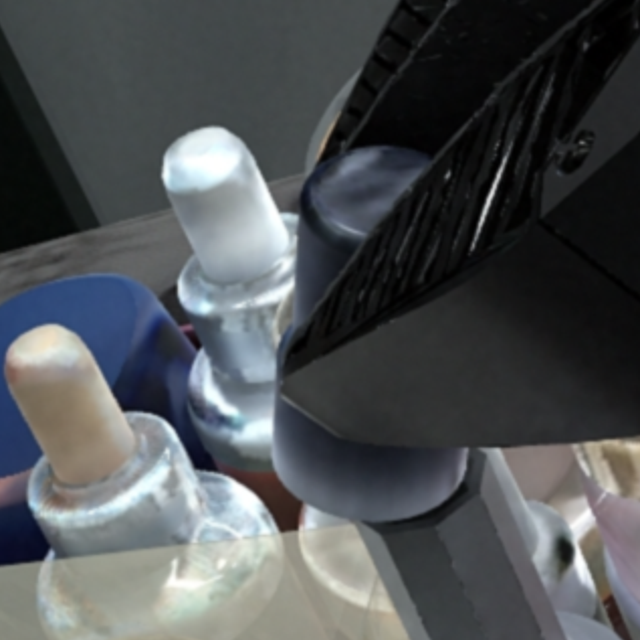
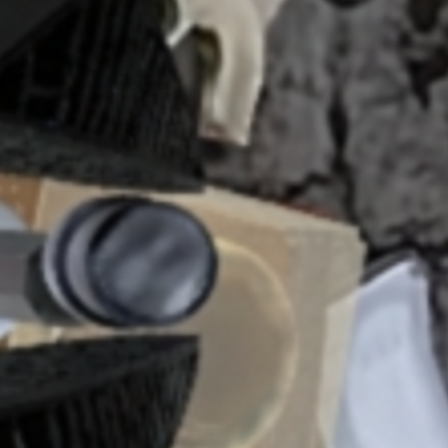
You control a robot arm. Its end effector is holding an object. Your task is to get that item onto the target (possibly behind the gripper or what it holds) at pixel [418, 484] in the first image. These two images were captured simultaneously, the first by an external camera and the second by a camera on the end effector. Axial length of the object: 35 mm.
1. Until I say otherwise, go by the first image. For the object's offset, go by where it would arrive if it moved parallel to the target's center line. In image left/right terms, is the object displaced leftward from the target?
Yes
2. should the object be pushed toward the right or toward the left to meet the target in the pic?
toward the right
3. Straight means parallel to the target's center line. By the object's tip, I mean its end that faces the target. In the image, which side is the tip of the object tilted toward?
Left
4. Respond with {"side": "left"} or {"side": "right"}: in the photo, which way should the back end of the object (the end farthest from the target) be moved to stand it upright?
{"side": "left"}
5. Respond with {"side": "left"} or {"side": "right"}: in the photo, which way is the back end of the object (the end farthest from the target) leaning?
{"side": "right"}
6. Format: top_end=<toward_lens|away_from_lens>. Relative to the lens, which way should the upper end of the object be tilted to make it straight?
top_end=away_from_lens
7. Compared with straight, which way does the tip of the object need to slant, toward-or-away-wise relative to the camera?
Toward the camera
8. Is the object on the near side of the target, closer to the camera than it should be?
Yes
